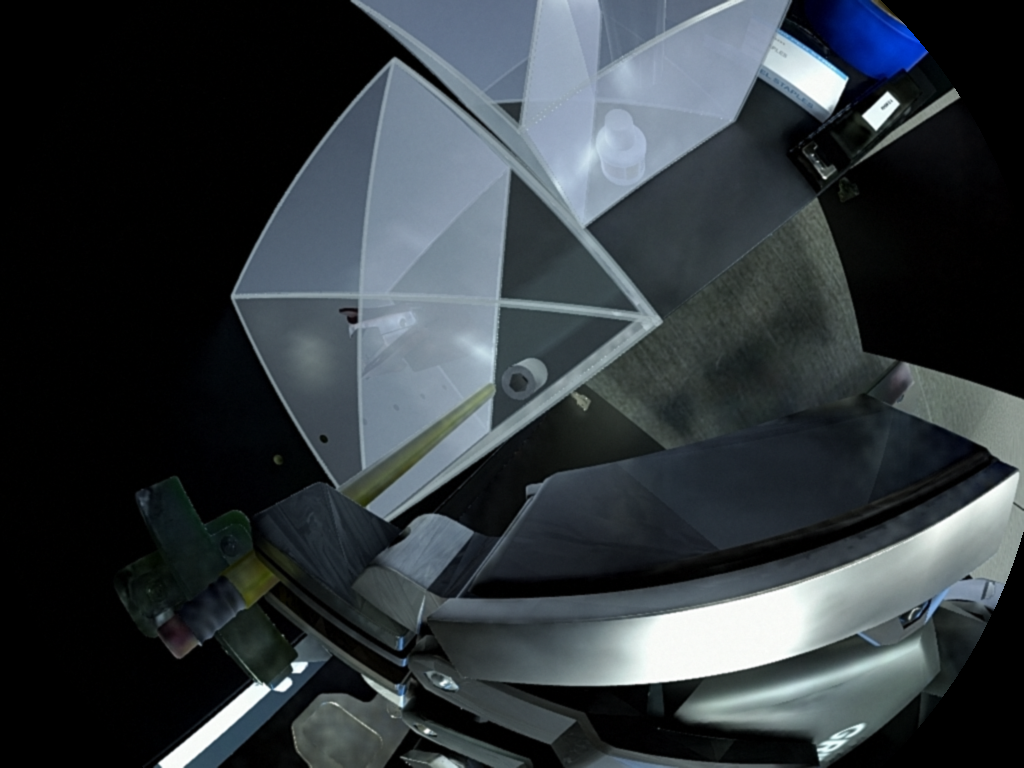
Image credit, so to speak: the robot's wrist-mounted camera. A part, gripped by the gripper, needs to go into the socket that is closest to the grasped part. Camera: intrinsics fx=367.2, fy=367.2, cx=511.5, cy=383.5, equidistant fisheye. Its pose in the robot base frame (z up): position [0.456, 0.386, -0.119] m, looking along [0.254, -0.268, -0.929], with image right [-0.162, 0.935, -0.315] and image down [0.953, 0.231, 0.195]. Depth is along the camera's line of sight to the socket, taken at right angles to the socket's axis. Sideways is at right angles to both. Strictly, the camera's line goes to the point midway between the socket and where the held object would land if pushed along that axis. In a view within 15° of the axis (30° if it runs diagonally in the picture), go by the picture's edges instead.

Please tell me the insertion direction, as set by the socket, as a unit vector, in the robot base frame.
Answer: [0.00, 0.00, -1.00]

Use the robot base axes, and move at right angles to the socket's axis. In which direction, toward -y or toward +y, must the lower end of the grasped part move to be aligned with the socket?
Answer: +y

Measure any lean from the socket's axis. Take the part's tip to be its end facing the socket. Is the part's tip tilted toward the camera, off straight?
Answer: No.

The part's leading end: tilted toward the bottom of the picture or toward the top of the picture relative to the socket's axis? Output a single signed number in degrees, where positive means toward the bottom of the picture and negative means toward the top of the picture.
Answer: -3

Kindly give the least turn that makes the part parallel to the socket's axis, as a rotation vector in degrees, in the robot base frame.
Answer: [4, -1, 0]

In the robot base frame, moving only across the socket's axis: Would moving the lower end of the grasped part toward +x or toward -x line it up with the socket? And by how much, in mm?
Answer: +x, 4 mm
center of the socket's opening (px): (518, 382)
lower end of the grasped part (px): (495, 384)
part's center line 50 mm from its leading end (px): (462, 410)
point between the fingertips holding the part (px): (287, 539)
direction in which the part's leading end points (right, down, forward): [0.25, -0.22, 0.94]
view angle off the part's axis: 21°
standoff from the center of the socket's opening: 33 mm
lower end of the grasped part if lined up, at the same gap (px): (500, 393)
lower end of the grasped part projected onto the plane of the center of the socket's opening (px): (513, 374)
